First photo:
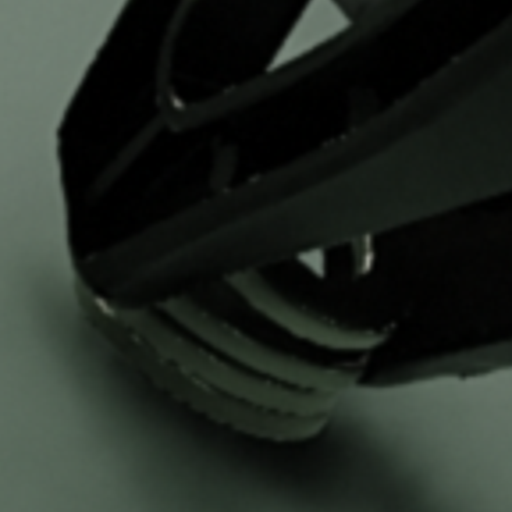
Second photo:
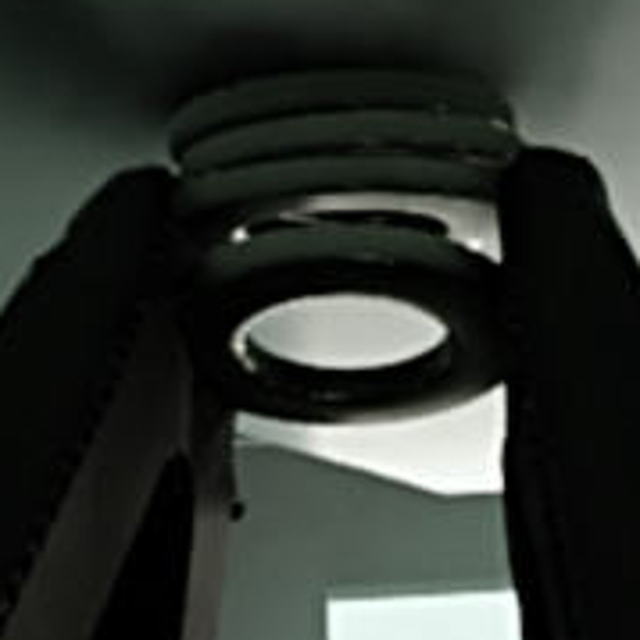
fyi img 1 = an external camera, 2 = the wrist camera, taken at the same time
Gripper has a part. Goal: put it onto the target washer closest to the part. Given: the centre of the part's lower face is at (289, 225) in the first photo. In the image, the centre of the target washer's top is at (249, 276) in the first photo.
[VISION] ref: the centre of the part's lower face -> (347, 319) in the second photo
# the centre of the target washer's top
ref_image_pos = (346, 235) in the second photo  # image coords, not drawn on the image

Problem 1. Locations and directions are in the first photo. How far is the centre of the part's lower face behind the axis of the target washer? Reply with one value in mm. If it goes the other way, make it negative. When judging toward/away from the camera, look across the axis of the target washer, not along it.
-0.5
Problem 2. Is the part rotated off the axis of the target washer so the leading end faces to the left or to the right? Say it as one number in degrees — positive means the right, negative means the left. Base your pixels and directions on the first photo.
-12
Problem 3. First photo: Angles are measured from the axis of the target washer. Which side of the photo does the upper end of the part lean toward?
The right.
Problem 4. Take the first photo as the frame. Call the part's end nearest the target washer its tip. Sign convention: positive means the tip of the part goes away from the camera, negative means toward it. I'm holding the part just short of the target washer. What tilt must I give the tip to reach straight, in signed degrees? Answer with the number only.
-16
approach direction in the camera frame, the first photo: [-0.51, 0.77, 0.39]
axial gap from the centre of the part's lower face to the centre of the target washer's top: 4.7 mm
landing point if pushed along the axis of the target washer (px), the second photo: (345, 232)
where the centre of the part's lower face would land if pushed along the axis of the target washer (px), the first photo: (252, 281)
